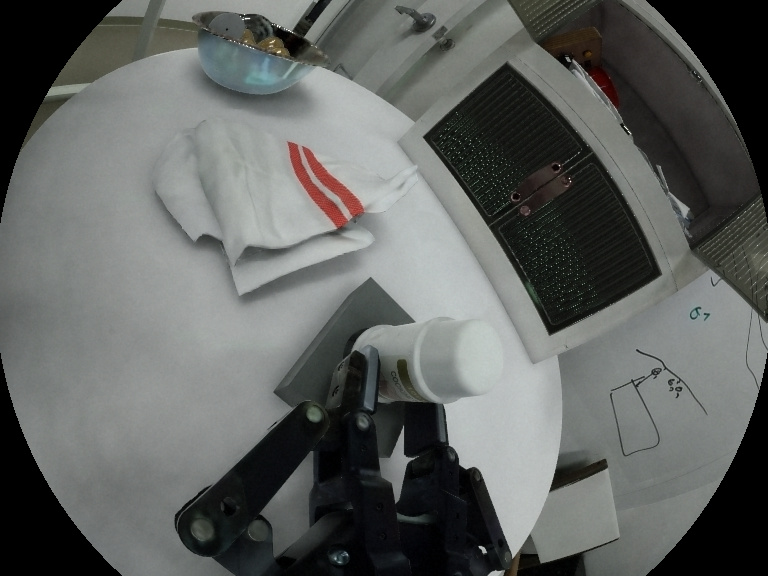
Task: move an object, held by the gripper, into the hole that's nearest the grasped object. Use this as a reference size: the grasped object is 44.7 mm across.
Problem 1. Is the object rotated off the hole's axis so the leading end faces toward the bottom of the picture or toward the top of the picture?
up

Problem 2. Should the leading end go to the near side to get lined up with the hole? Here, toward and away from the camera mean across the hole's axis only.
no

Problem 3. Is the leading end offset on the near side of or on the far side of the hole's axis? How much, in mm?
3.6 mm to the near side

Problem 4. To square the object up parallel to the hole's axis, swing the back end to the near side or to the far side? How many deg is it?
11° to the far side

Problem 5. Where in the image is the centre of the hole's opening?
(378, 365)

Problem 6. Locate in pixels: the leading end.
(384, 363)

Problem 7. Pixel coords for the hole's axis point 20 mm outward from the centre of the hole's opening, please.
(399, 356)

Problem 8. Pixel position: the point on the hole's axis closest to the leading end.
(388, 361)

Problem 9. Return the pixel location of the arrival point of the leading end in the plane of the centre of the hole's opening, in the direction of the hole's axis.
(374, 367)
